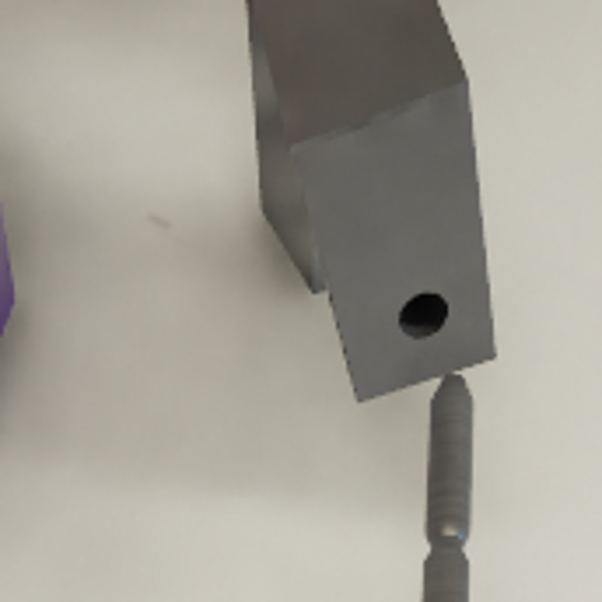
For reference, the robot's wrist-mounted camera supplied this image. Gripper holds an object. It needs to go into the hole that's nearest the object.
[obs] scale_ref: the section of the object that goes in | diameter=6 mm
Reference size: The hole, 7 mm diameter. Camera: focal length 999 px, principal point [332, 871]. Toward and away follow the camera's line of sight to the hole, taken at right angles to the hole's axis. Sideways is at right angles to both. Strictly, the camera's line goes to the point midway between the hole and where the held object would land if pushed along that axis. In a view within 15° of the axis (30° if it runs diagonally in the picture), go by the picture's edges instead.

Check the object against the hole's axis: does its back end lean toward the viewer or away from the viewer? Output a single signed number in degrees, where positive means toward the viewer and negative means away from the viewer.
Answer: -2
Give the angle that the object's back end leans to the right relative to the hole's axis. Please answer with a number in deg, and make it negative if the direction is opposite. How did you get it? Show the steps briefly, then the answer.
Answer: Leading end at [453, 381]
30 mm back along its center line: [446, 569]
If it were straight, that would be at [505, 548]
The difference has a component of 62.9 px to the left
At about 8.15 px/mm, that's 62.9 / 8.15 = 7.7 mm
Its back end leans asin(7.7 / 30) = 15° that way, so its leading end points to the right
Final answer: -15
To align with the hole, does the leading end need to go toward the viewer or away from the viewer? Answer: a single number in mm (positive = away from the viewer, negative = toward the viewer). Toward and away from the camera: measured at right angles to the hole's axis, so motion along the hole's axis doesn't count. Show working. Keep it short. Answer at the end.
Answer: Leading end at [453, 381], hole at [423, 315]
Gap along the axis ≈ 11.5 mm
Pushed straight in, it lands at [435, 324]
Its miss has a component of 12.7 px away from the viewer
Scale that way ≈ 6.12 px/mm
Offset = 12.7 / 6.12 = 2.1 mm
Final answer: -2.1
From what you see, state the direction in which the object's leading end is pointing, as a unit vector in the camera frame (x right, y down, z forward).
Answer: [0.07, -0.95, 0.30]
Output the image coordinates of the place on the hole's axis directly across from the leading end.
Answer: [441, 372]
